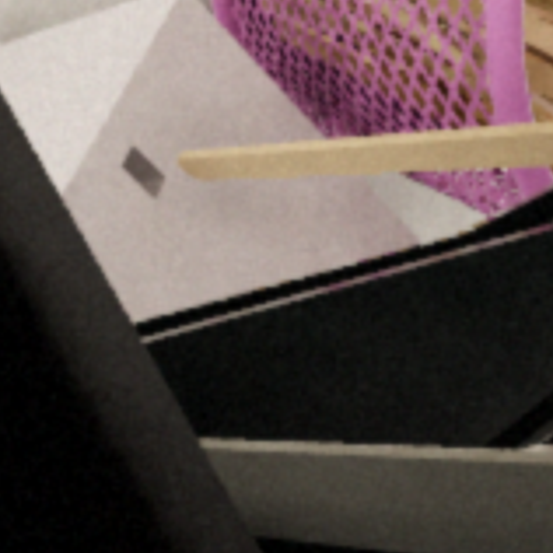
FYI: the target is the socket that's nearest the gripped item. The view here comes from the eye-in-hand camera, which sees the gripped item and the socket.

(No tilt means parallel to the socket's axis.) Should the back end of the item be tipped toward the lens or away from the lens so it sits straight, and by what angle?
Away from the lens, 11°

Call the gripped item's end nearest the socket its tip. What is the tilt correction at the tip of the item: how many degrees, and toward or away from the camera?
11° toward the camera

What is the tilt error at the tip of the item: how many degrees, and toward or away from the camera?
11° away from the camera

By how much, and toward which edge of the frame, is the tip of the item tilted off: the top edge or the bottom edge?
3° toward the top edge

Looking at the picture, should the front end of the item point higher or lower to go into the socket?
lower

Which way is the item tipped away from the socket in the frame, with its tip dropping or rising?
rising

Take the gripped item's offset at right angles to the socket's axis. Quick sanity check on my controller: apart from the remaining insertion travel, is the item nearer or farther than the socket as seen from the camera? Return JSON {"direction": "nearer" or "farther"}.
{"direction": "farther"}
